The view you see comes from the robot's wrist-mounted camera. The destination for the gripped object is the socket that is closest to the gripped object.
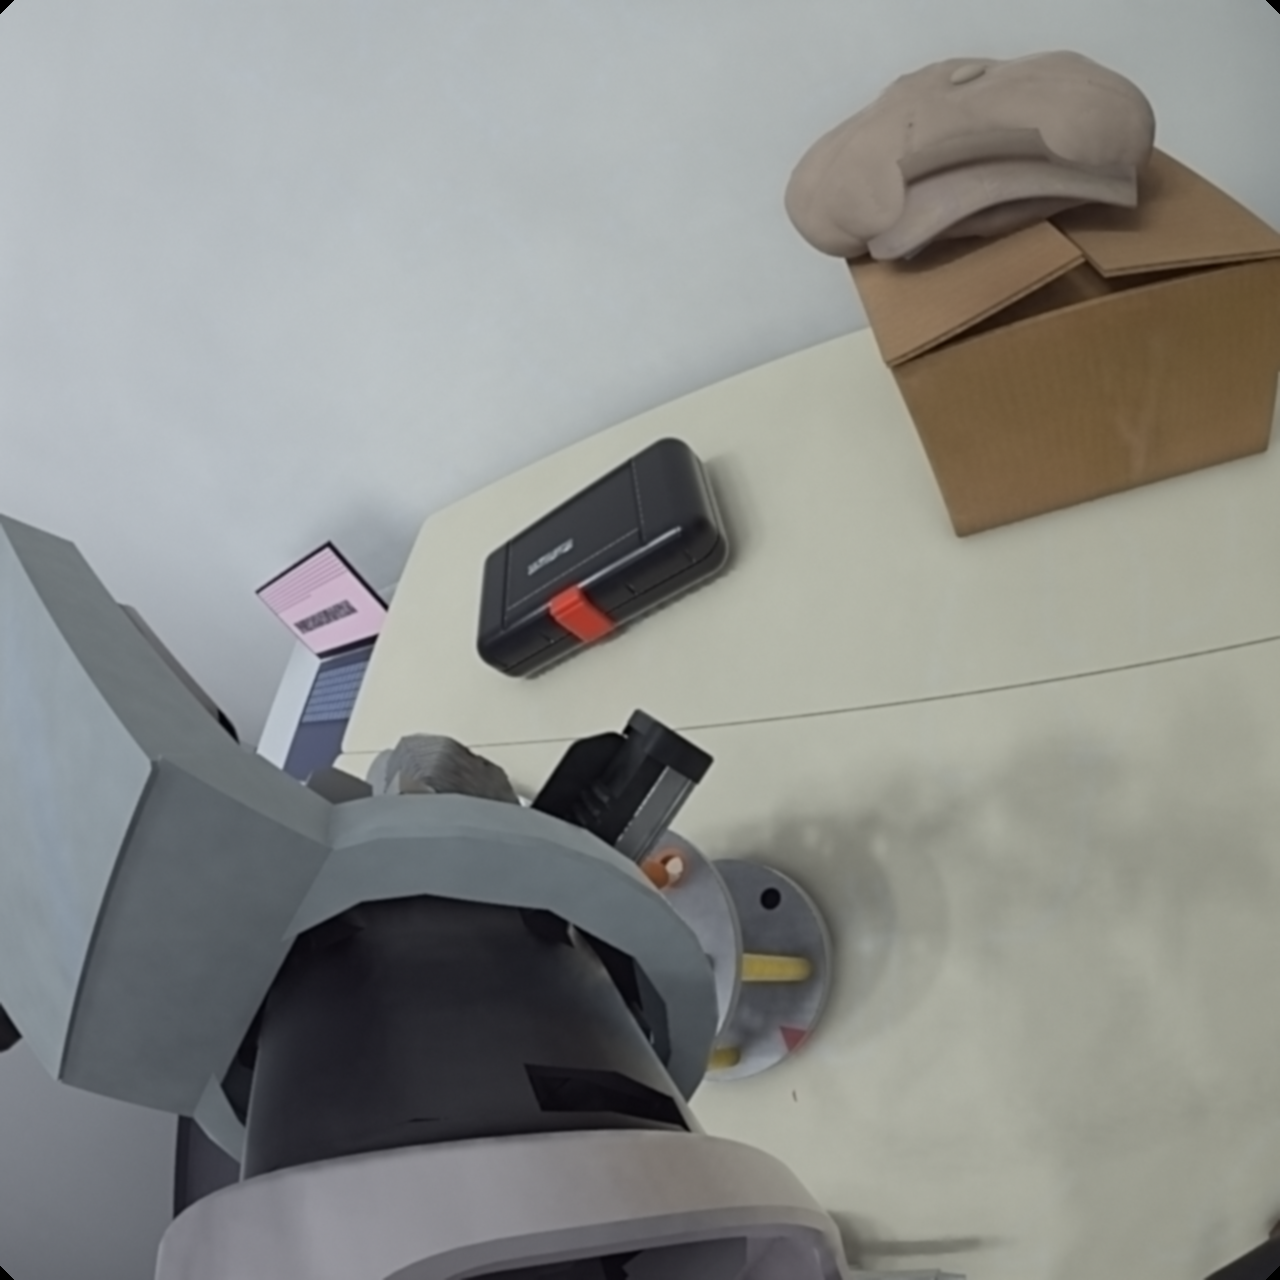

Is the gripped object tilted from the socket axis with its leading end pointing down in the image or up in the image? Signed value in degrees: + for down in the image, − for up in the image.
0
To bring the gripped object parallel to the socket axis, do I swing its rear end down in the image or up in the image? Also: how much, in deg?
0 degrees
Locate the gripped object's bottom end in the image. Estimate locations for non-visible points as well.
(660, 878)
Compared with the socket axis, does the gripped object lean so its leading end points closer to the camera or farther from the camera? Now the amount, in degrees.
Farther, 1 degree
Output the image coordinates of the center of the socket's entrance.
(669, 868)
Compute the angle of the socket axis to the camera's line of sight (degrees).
35 degrees
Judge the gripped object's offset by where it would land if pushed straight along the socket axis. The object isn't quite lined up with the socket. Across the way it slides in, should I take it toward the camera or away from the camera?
away
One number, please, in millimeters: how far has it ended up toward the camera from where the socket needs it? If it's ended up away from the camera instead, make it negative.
+1.7 mm
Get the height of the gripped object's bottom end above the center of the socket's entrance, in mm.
6.2 mm
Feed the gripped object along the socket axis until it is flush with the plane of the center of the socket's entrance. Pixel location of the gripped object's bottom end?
(669, 880)
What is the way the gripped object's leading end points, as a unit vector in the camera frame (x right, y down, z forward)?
[0.57, 0.46, 0.68]
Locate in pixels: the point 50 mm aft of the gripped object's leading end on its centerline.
(583, 853)
